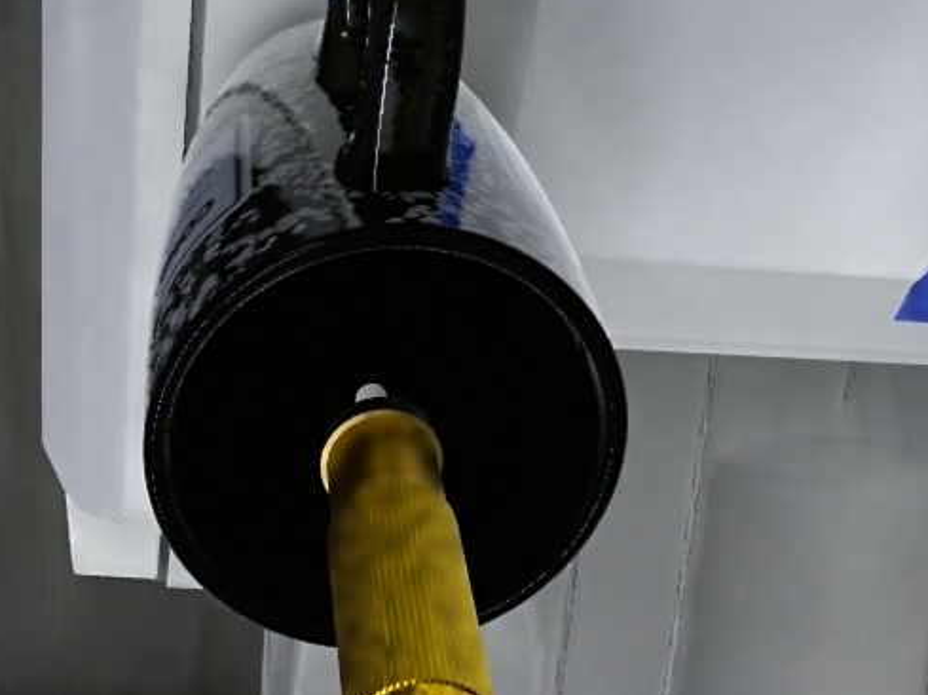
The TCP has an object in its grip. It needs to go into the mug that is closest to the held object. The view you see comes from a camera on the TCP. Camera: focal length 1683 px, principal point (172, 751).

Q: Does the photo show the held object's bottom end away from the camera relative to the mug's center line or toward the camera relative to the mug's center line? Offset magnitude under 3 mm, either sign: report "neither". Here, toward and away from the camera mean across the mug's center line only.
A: toward

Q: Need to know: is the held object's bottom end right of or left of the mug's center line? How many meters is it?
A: left, 0.0004 m

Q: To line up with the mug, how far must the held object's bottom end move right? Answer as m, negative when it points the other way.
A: 0.0004

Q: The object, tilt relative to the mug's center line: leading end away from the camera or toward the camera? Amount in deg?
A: away, 1 degree

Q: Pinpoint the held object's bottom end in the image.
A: (371, 396)

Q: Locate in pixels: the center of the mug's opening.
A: (383, 460)

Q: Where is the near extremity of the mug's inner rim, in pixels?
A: (350, 252)

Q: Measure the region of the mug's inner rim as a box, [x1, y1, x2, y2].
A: [162, 250, 609, 639]

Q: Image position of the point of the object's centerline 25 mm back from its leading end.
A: (382, 468)

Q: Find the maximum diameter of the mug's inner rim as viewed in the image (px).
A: 451 px

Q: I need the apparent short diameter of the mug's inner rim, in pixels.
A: 383 px

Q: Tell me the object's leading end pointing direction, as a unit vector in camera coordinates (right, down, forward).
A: [0.02, -0.63, 0.78]

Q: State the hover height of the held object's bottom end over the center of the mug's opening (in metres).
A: 0.0020 m

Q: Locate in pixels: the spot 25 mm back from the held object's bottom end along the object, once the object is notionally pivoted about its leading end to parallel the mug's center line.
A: (383, 470)

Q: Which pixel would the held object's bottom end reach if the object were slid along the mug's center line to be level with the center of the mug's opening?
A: (370, 391)

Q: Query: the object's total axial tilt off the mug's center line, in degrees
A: 1 degree
